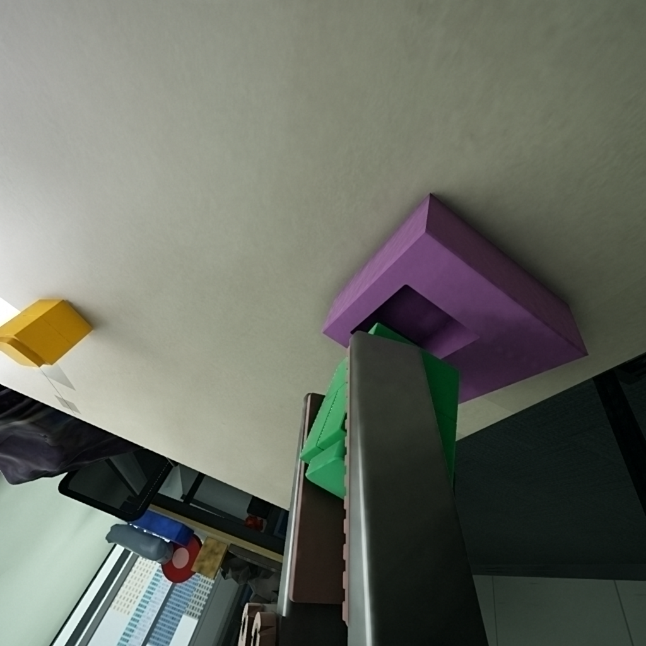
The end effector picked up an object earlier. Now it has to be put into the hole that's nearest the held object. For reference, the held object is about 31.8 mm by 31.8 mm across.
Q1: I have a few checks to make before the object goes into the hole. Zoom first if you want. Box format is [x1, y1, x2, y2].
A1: [270, 260, 520, 510]
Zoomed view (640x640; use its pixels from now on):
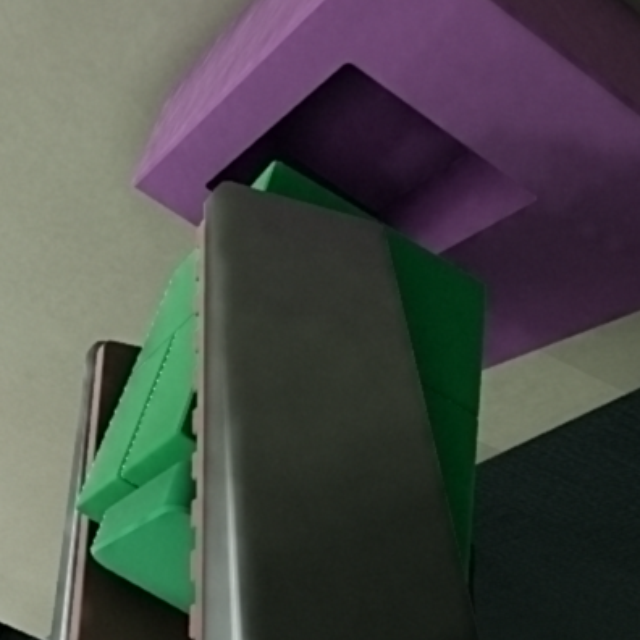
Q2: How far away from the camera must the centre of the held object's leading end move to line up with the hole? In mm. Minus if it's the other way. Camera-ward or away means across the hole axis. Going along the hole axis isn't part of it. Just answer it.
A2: -4.9
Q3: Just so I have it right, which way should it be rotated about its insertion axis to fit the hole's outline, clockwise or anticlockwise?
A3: Clockwise
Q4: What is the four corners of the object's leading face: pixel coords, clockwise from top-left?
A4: (275, 158), (489, 285), (346, 374), (173, 273)
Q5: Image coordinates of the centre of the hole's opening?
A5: (358, 191)
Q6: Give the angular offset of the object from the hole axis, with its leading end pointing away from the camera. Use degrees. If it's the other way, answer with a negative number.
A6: 1
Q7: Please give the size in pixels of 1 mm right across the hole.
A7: 7.1
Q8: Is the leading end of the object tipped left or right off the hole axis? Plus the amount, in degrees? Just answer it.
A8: Right, 4 deg
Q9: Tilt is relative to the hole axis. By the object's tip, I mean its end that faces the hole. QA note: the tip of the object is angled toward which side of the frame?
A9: Right
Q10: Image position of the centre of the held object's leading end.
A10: (315, 278)
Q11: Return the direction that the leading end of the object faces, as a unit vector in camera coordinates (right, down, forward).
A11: [0.35, -0.66, 0.67]
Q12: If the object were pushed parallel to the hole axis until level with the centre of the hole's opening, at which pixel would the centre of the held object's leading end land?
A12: (327, 210)
